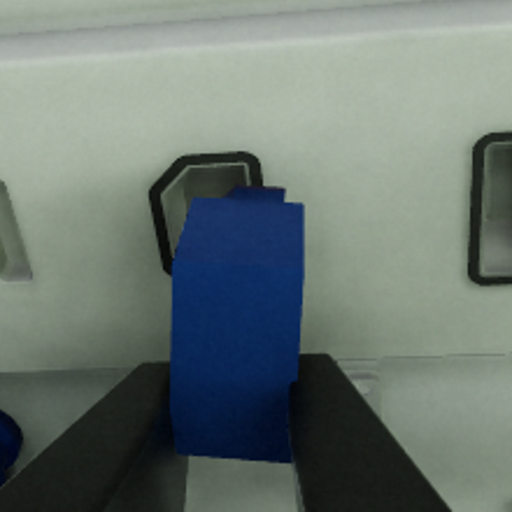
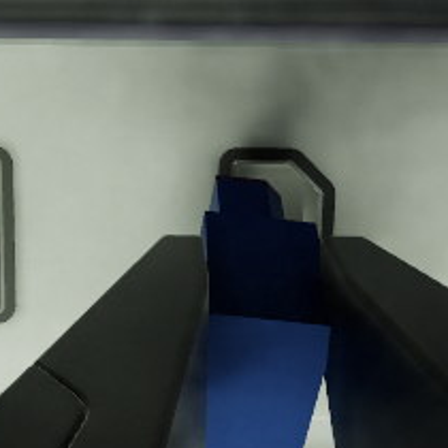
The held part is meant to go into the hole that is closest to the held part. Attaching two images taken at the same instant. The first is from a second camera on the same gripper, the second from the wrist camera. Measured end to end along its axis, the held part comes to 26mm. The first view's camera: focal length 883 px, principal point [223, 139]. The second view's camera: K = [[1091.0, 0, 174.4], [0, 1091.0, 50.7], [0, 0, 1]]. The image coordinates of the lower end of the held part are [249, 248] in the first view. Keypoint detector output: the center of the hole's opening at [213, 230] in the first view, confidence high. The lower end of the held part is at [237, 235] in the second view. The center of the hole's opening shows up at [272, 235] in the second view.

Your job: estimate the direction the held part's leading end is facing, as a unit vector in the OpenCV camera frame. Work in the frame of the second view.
[-0.01, -0.47, 0.88]

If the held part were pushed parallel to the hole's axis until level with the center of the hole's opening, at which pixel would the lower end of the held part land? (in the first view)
[250, 235]

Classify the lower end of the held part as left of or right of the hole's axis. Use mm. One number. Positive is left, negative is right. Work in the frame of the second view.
4

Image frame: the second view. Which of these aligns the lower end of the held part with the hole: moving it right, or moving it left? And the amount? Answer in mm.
4 mm right

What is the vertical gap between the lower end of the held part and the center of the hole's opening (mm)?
3

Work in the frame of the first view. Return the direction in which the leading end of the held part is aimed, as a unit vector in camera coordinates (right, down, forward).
[0.08, -0.30, 0.95]

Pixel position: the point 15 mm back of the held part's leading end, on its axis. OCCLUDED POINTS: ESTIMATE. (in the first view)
[241, 308]

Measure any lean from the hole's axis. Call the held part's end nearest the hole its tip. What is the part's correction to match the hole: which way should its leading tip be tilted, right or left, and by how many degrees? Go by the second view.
Left, 4 degrees

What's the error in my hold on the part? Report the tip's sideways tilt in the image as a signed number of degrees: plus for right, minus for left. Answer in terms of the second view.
4°

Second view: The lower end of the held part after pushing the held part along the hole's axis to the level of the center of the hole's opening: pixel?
[236, 227]

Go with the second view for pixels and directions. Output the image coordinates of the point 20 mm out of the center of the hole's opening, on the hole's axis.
[293, 311]

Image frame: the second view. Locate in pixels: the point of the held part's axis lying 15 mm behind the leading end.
[246, 322]

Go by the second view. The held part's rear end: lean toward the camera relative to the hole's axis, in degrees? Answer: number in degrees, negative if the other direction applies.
-14

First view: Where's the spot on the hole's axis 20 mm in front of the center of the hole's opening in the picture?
[200, 348]
